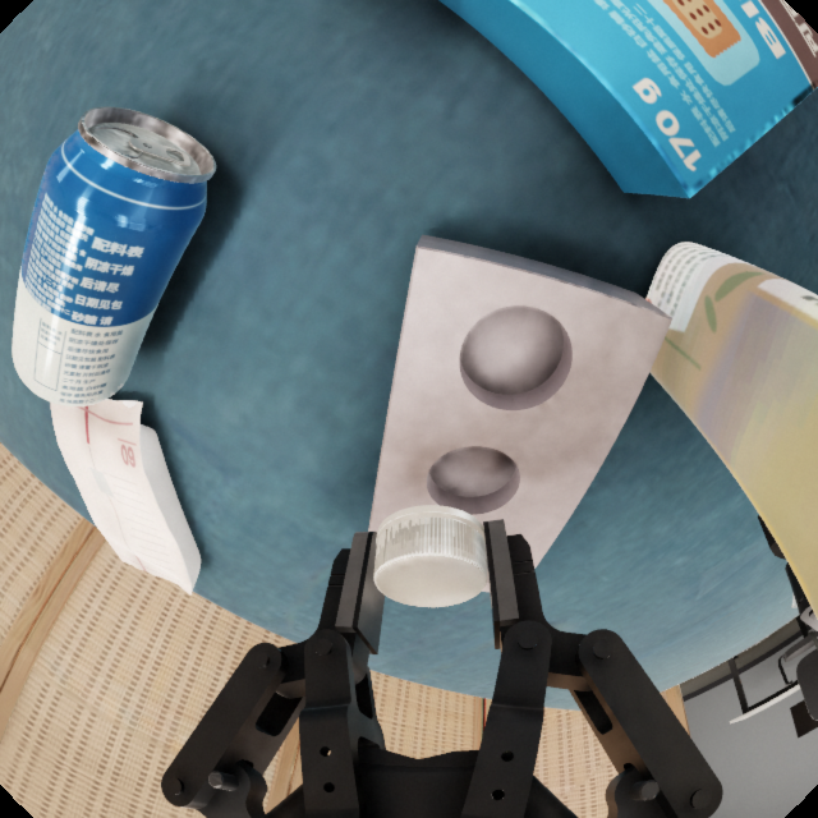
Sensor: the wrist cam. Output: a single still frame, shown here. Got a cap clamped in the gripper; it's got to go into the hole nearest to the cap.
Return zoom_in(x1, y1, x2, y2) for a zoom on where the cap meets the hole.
zoom_in(270, 370, 580, 680)
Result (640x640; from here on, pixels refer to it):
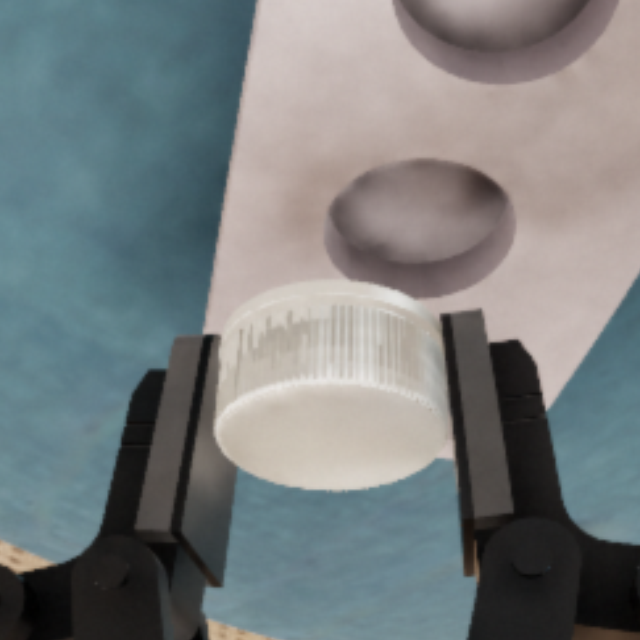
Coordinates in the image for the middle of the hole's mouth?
(419, 234)
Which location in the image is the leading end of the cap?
(333, 350)
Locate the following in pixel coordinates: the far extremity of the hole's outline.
(417, 299)
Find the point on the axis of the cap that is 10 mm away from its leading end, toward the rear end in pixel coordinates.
(331, 401)
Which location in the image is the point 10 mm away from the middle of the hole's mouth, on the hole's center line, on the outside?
(422, 272)
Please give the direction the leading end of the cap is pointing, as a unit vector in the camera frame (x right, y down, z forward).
[0.06, -0.58, 0.81]
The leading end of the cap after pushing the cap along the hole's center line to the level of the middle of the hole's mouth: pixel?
(340, 225)
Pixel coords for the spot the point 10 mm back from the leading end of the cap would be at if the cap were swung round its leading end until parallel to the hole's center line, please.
(330, 399)
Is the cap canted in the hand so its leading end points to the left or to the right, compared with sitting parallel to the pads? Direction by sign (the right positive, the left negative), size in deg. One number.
0
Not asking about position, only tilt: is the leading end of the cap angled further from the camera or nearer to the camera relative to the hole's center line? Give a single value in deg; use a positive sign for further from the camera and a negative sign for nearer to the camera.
-3
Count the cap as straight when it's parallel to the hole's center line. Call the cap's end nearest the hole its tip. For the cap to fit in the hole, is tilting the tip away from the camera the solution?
Yes
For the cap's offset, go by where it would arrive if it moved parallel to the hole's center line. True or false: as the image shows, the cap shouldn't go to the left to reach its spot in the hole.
True
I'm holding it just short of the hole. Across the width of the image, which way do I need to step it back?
To the right.
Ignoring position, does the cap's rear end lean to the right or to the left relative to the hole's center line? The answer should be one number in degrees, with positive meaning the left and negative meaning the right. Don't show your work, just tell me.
-2
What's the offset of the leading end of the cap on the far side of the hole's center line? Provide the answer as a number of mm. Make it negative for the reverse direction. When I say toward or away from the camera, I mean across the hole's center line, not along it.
-3
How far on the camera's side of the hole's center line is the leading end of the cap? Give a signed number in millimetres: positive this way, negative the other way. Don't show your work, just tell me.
3
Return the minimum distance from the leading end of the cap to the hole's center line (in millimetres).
16
